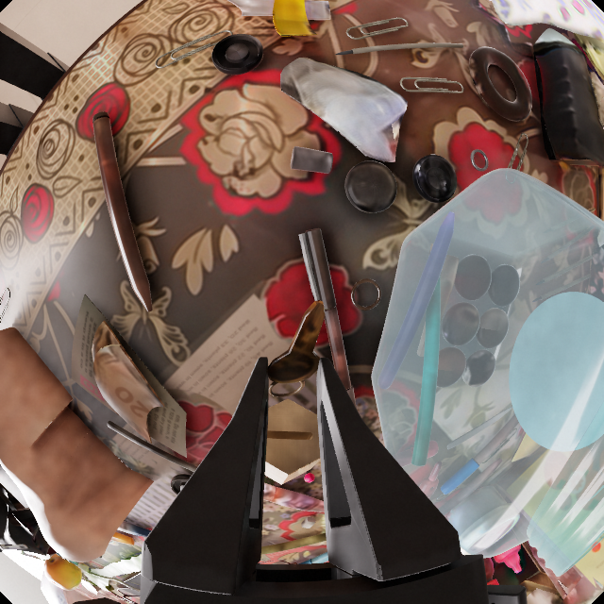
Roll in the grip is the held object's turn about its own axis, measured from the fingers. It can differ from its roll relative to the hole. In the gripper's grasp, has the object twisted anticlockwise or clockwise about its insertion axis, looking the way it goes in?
Anticlockwise

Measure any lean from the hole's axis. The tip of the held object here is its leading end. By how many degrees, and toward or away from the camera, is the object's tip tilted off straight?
7 degrees, toward the camera.

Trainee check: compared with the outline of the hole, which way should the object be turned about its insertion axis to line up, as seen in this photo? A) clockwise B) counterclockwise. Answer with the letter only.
A

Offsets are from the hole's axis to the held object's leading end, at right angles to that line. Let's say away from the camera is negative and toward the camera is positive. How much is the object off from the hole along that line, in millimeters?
-13 mm

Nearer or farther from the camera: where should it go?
nearer

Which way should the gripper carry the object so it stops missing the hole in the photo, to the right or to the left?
It should carry it to the right.

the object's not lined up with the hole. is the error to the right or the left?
to the left

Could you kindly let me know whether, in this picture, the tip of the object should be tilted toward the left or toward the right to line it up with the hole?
The tip should be tilted toward the right.

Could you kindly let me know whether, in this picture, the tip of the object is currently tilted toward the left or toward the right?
The tip is tilted toward the left.
